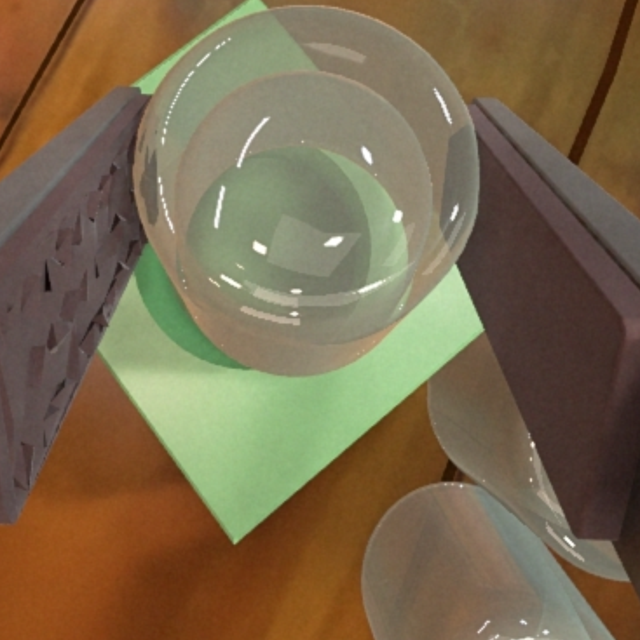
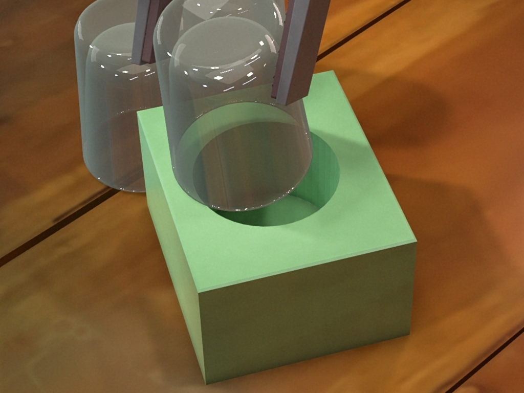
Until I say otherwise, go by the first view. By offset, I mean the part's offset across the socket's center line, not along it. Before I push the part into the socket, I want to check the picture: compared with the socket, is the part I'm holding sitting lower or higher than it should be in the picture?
lower

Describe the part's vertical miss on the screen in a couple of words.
Too far down

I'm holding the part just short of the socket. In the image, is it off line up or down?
down

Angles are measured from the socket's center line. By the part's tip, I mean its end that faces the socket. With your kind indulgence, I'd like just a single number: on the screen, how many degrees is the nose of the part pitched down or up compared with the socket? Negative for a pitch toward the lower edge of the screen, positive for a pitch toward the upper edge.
-9°

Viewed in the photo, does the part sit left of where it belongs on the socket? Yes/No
No
